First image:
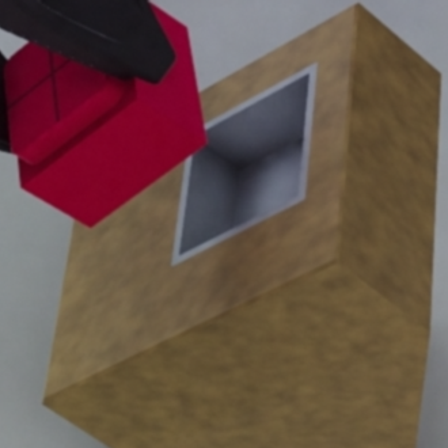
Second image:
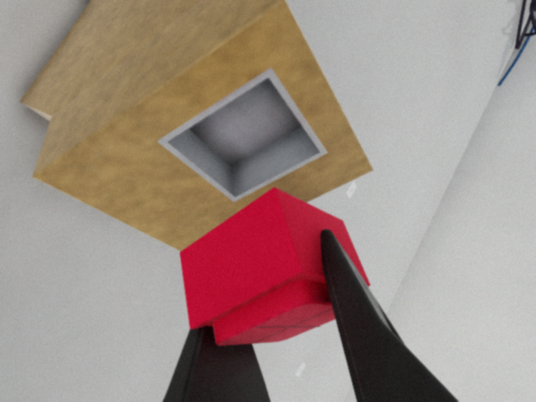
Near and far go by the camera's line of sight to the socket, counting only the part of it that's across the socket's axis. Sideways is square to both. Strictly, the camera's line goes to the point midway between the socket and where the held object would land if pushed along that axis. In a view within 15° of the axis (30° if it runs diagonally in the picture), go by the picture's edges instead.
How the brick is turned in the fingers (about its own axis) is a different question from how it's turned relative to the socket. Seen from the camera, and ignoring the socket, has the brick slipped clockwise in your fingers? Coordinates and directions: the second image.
No
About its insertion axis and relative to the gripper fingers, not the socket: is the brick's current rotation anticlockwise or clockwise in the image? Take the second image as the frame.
anticlockwise
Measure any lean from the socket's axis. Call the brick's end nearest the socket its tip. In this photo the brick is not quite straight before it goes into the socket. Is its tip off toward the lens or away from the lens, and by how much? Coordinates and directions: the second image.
Toward the lens, 6.2°
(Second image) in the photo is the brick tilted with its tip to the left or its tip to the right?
left
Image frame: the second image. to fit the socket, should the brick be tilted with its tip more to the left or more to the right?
right
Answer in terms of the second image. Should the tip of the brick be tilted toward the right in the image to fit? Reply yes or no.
yes
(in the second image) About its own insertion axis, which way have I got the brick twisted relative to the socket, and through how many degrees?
Counterclockwise, through 10.4 degrees.
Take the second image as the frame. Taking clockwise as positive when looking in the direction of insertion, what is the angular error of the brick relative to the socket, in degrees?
-10.4°
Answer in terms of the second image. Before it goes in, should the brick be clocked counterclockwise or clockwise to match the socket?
clockwise
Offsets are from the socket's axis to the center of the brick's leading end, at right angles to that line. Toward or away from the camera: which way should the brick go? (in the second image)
Toward the camera
